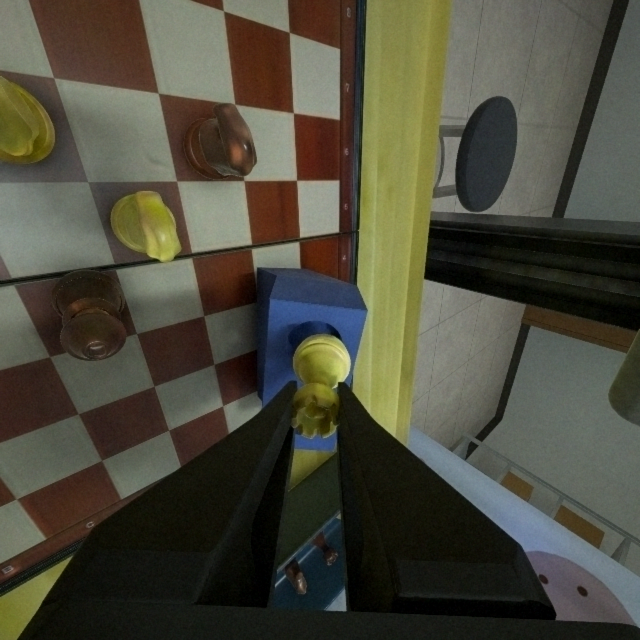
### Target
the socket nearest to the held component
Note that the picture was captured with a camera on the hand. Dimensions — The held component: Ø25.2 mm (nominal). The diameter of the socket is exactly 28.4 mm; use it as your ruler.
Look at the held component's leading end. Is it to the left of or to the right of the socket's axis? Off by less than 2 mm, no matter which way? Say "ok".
right
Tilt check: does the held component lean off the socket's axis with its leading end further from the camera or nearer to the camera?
further
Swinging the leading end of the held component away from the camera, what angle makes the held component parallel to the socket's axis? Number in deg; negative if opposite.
-4
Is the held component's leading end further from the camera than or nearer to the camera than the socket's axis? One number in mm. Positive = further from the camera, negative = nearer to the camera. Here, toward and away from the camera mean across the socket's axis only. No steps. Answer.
-2.1
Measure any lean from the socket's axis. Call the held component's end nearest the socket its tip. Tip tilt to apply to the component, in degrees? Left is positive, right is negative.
+6°
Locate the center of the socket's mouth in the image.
(314, 345)
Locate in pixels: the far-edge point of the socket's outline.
(315, 369)
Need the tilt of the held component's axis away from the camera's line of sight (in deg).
30
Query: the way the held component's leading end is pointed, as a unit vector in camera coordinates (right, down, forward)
[0.07, -0.38, 0.92]
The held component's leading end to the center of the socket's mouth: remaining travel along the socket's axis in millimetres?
12.2 mm
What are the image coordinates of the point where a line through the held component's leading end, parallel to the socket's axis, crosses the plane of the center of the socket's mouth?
(321, 342)
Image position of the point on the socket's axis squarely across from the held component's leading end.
(314, 360)
